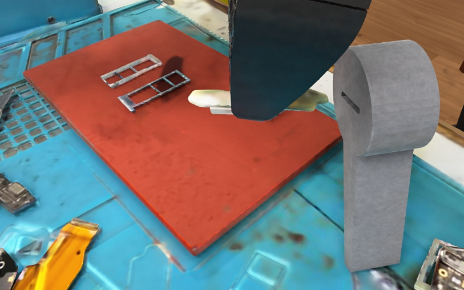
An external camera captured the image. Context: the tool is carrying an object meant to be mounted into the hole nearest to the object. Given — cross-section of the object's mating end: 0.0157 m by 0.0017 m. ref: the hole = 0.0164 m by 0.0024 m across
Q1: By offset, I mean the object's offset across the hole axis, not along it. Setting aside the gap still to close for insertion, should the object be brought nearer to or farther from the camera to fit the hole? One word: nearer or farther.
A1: nearer
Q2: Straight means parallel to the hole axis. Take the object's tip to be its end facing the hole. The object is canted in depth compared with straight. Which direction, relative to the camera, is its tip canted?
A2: Away from the camera
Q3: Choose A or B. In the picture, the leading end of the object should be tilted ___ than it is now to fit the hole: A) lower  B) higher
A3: B
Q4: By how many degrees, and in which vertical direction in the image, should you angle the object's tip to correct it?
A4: 5° up
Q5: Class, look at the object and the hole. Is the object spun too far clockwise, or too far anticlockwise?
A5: clockwise
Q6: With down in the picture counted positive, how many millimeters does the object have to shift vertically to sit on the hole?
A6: 2 mm
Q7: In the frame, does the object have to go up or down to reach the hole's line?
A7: It has to go down in the frame.
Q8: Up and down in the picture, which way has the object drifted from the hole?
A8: Up
